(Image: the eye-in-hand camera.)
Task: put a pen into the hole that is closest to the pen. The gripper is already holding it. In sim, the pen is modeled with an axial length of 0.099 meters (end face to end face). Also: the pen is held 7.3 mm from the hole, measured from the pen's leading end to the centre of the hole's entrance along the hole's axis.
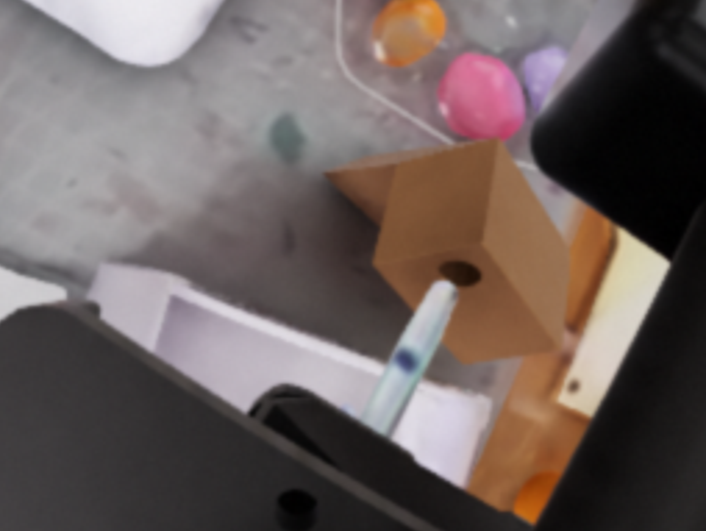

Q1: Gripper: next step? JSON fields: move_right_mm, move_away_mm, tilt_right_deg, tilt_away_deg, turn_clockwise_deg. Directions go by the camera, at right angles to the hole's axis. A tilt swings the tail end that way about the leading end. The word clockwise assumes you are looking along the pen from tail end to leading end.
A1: {"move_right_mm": 2.3, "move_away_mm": 4.3, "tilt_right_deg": 13, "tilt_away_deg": 3, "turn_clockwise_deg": 0}
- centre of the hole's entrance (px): (459, 273)
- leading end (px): (447, 286)
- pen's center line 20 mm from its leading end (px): (415, 349)
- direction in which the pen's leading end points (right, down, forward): [0.38, -0.69, 0.61]
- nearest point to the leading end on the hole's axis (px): (454, 297)
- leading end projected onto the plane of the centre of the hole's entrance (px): (452, 262)
